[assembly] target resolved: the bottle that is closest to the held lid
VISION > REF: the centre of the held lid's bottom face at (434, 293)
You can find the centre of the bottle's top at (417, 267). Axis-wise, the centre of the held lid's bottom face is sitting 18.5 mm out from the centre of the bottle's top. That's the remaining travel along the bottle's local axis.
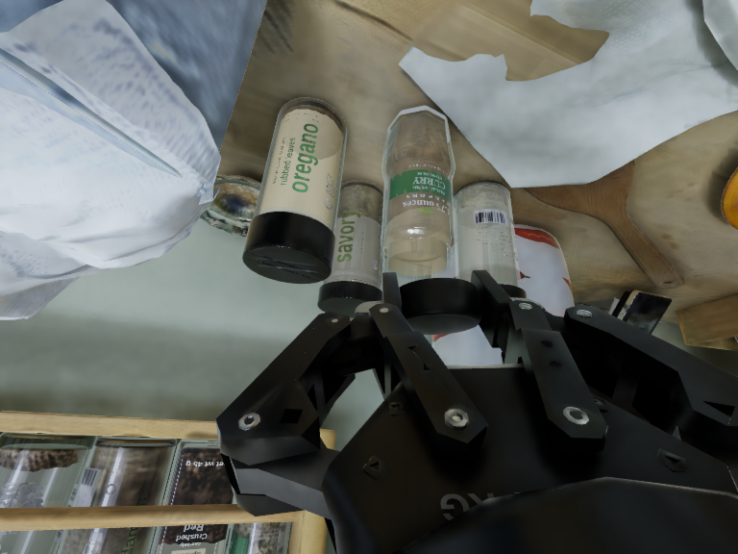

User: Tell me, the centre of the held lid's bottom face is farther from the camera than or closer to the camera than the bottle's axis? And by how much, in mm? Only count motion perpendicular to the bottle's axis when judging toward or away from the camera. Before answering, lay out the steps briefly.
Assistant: Leading end at (434, 293), bottle at (417, 267)
Gap along the axis ≈ 18.5 mm
Pushed straight on, it lands at (433, 260)
Its miss has a component of 7.2 px closer to the camera
Scale that way ≈ 0.82 px/mm
Offset = 7.2 / 0.82 = 8.8 mm
Final answer: Closer, 8.8 mm

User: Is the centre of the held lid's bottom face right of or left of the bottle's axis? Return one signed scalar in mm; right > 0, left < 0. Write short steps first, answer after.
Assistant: Leading end at (434, 293), bottle at (417, 267)
Gap along the axis ≈ 18.5 mm
Pushed straight on, it lands at (433, 260)
Its miss has a component of 16.9 px right
Scale that way ≈ 1.88 px/mm
Offset = 16.9 / 1.88 = 9.0 mm
Final answer: +9.0

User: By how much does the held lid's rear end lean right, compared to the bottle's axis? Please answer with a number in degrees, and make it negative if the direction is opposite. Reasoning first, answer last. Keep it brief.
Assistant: Leading end at (434, 293)
10 mm back along its center line: (435, 312)
If it were straight, that would be at (434, 312)
The difference has a component of 1.4 px right
At about 2.08 px/mm, that's 1.4 / 2.08 = 0.7 mm
Its rear end leans asin(0.7 / 10) = 4° that way, so its leading end points left
Final answer: +4
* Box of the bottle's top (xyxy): [383, 251, 451, 280]
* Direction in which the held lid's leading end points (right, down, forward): [0.00, -0.92, 0.40]
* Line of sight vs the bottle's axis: 65 degrees
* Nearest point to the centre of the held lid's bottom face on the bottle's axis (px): (416, 299)
